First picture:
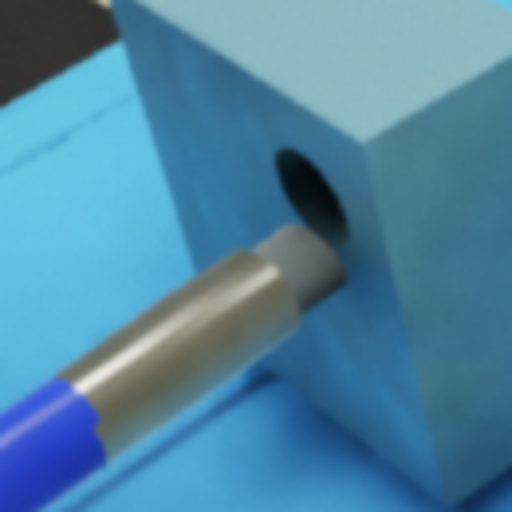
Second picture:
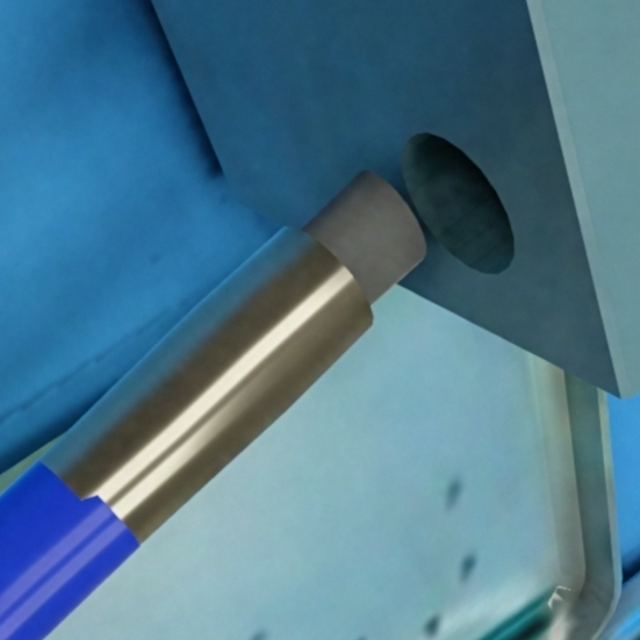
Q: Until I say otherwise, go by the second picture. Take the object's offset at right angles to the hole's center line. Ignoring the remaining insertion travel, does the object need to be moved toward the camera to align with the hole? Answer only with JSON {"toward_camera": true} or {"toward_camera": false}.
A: {"toward_camera": true}
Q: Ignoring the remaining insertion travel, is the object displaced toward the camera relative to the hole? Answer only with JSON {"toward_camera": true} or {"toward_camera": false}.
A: {"toward_camera": false}
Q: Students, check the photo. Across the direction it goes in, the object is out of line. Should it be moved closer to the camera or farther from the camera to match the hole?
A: Closer
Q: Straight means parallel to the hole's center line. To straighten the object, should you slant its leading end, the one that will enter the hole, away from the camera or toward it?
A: away
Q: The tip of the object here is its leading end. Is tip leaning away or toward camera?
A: toward
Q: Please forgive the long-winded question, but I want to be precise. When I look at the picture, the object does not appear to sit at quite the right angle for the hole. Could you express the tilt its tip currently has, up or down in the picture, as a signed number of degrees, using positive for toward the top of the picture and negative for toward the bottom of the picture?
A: +6°
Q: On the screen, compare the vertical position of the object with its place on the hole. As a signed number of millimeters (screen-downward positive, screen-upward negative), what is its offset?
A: -1.9 mm
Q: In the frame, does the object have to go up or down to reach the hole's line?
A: It has to go down in the frame.
